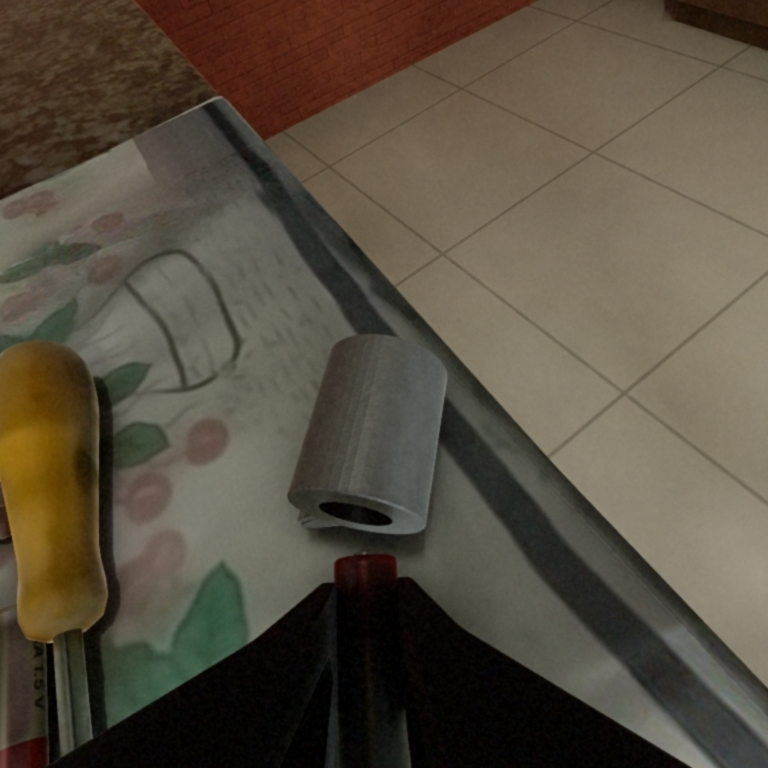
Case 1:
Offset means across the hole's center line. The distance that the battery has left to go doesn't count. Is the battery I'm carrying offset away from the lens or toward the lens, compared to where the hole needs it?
It's offset toward the lens.

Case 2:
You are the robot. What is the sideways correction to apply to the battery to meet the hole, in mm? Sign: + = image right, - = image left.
-4.0 mm

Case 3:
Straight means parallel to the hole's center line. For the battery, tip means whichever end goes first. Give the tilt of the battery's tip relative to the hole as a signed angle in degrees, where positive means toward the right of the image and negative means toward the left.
-15°

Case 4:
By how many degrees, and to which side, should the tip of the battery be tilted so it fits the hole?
15° to the right

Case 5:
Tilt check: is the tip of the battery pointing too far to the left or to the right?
left
